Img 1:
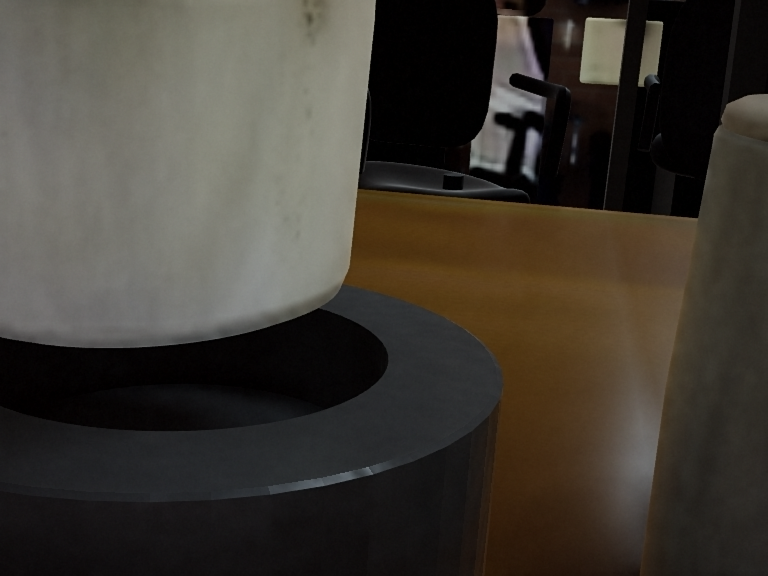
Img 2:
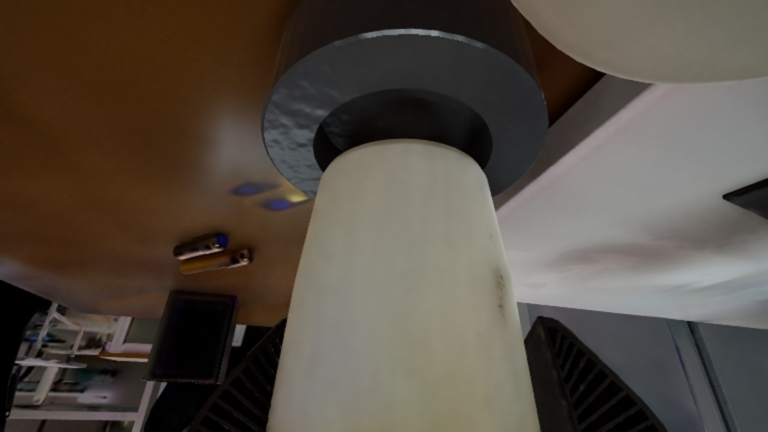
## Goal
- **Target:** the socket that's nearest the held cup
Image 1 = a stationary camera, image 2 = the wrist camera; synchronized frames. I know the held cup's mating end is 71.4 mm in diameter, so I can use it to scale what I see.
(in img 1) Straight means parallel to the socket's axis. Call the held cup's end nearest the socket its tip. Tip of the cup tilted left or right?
Right
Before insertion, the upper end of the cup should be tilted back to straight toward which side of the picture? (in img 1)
Right
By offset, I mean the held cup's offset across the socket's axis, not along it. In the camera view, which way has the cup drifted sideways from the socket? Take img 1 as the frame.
To the left
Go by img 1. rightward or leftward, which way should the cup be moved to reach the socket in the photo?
rightward
